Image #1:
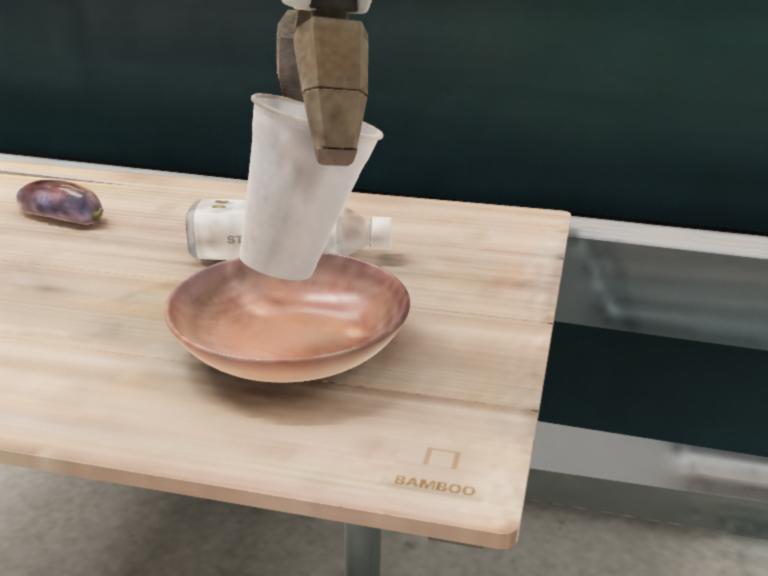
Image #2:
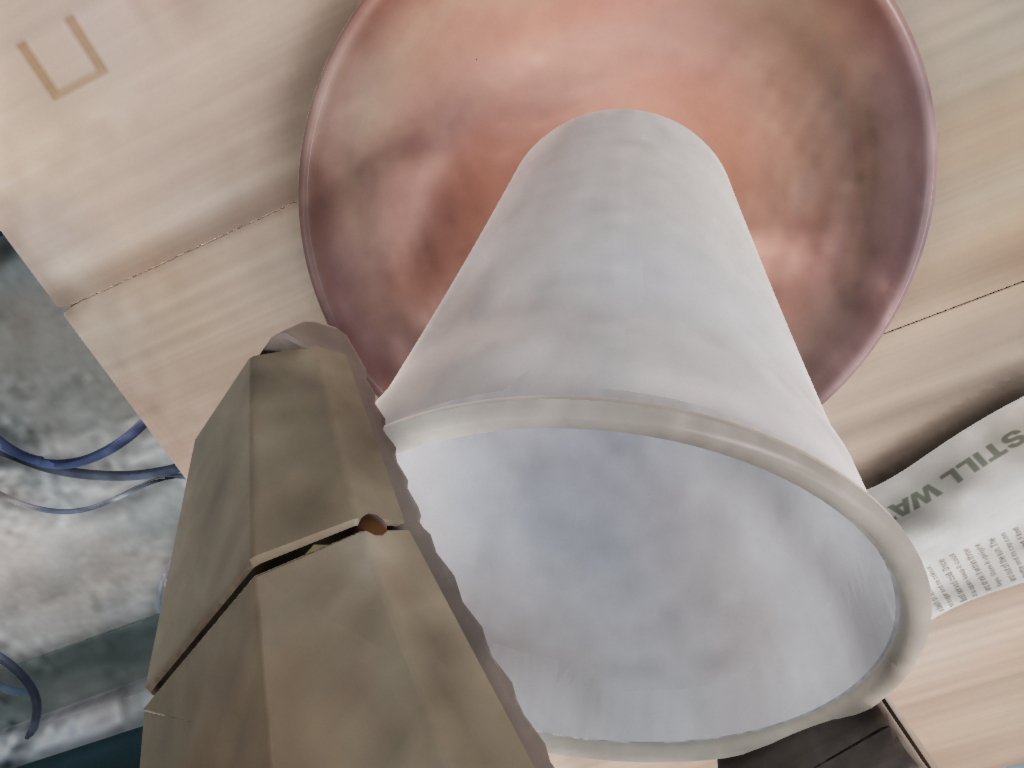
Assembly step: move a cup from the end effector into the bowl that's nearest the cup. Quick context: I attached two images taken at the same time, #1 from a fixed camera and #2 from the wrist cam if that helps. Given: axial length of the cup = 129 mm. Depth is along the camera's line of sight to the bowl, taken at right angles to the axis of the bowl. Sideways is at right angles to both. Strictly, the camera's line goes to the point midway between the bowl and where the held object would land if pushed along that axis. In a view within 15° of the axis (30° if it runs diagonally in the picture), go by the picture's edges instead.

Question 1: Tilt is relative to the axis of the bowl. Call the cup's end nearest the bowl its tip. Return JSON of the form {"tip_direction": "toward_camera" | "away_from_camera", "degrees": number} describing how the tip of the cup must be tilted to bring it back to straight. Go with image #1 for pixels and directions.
{"tip_direction": "away_from_camera", "degrees": 6}
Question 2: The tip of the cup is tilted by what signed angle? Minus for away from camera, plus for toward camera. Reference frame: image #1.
+6°
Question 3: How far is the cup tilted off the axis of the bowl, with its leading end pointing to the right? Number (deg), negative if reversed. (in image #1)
-17
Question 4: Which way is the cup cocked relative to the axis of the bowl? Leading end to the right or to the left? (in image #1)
Left
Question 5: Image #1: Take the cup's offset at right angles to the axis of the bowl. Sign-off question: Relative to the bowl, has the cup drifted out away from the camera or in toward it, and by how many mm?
In toward the camera, 16.2 mm
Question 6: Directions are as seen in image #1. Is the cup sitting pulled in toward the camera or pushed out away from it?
Pulled in toward the camera, 16.2 mm.
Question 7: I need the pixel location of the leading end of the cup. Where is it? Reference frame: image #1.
(275, 265)
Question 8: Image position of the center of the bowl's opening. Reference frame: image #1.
(288, 298)
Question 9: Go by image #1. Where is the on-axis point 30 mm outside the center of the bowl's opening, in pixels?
(287, 266)
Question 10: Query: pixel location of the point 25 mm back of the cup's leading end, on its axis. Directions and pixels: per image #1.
(283, 237)
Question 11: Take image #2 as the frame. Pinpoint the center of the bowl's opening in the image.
(615, 232)
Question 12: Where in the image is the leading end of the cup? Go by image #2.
(618, 211)
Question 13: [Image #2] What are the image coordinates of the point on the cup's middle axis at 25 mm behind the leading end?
(614, 264)
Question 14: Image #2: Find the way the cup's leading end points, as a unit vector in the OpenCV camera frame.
[0.14, -0.69, 0.71]
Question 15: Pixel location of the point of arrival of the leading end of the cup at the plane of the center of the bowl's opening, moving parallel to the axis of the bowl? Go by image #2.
(603, 177)
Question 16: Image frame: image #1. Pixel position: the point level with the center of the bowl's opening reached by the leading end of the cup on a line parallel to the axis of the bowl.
(277, 307)
